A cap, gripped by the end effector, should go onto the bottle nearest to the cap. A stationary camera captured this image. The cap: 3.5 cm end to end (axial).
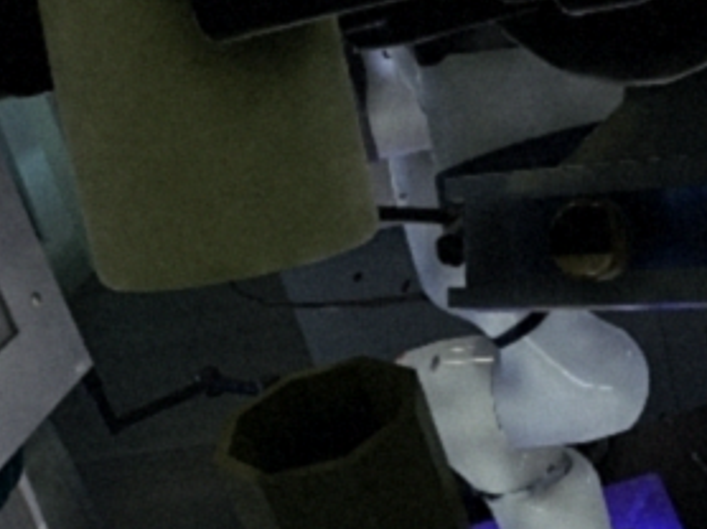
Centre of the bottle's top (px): (315, 414)
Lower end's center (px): (241, 260)
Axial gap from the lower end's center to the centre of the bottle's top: 16.0 mm
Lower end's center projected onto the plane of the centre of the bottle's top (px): (301, 411)
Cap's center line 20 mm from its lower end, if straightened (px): (160, 45)
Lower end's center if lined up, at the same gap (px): (255, 261)
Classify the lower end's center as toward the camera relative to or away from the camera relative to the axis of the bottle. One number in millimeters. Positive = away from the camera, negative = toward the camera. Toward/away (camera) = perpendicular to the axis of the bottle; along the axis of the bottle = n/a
1.6
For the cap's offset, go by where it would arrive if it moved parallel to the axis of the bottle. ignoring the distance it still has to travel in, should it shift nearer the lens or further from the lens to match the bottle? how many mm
nearer the lens, 1.6 mm
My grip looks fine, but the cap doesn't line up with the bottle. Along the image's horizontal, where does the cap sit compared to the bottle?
To the left of it.
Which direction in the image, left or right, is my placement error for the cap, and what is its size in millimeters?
Left, 1.1 mm
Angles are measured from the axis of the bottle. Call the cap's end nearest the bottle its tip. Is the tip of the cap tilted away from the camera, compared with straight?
No
